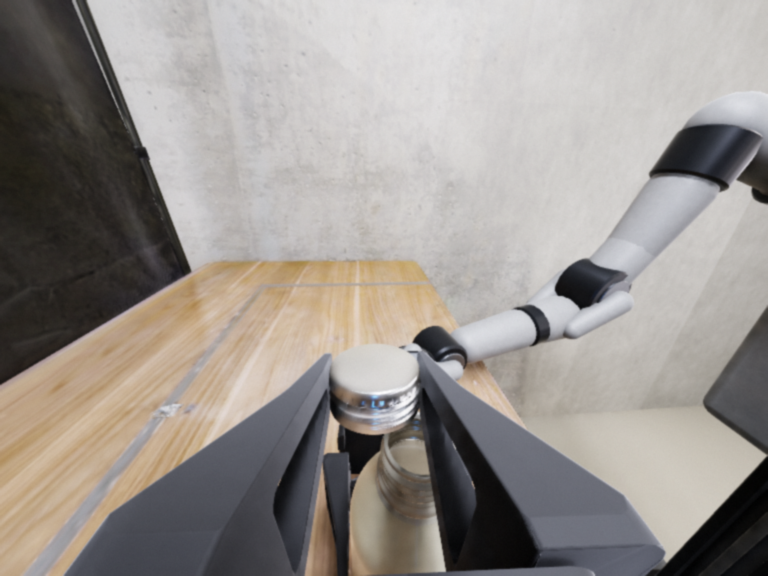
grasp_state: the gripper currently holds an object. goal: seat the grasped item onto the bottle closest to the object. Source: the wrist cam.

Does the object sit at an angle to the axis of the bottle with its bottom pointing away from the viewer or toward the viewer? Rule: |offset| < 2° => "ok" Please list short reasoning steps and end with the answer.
If it were straight, the object would be seen about 43° from end-on
It's seen about 51° from end-on
Its tail end leans 51 - 43 = 8° away from the viewer, so its bottom points toward the viewer
So: Toward
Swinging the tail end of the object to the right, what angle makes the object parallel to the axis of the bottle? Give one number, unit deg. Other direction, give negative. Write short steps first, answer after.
Bottom at (374, 398)
10 mm back along its center line: (374, 378)
If it were straight, that would be at (375, 380)
The difference has a component of 0.7 px to the left
At about 2.37 px/mm, that's 0.7 / 2.37 = 0.3 mm
Its tail end leans asin(0.3 / 10) = 2° that way, so its bottom points to the right
So: 2
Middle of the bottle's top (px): (419, 440)
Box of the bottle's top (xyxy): [383, 410, 456, 479]
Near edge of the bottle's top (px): (420, 479)
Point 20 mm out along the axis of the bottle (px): (422, 408)
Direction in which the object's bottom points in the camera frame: [-0.01, 0.96, 0.27]
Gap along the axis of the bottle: 22.4 mm
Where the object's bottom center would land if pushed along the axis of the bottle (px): (374, 434)
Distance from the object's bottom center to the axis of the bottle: 20.9 mm
